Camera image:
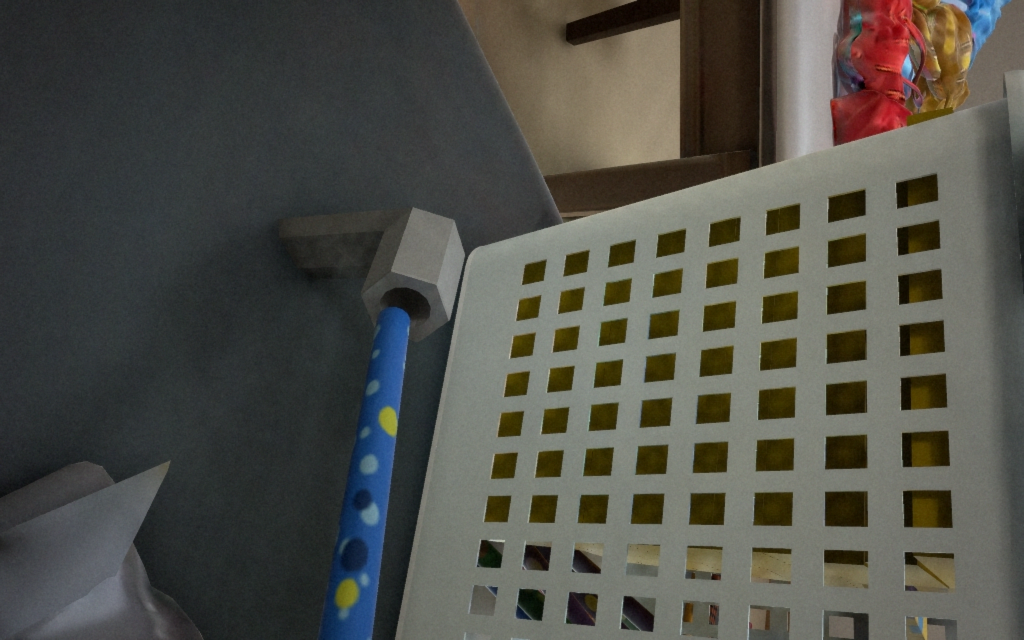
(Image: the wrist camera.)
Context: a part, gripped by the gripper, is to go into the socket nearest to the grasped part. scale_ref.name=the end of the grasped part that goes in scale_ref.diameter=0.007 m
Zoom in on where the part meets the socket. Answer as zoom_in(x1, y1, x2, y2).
zoom_in(290, 290, 490, 490)
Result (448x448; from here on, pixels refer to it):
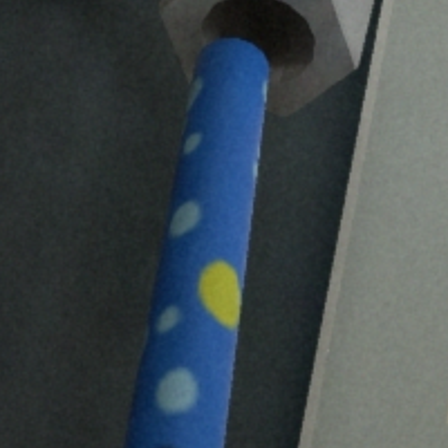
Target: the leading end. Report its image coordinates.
(232, 68)
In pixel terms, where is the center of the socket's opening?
(257, 40)
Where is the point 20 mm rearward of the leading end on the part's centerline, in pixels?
(212, 196)
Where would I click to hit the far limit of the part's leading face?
(223, 98)
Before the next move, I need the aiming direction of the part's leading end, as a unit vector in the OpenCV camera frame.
[-0.04, -0.53, 0.84]
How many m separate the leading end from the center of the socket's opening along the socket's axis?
0.0027 m
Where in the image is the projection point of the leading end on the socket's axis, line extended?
(252, 58)
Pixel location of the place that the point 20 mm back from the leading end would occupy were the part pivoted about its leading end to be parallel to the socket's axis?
(185, 216)
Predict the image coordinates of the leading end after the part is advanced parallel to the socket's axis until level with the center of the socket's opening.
(237, 51)
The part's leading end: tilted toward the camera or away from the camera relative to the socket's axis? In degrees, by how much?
8.4 degrees away
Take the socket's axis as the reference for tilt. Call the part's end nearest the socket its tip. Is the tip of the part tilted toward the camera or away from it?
away
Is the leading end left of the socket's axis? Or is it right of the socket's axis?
left
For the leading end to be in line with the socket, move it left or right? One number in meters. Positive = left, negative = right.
-0.0015
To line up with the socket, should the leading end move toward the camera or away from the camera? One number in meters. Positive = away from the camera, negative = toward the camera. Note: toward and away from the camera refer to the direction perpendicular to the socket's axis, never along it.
-0.0020
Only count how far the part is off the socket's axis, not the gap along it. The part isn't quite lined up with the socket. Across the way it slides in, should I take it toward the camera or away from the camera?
toward
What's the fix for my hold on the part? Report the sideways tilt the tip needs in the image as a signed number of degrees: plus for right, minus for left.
4.8°
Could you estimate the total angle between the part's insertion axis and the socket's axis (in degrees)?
9.7
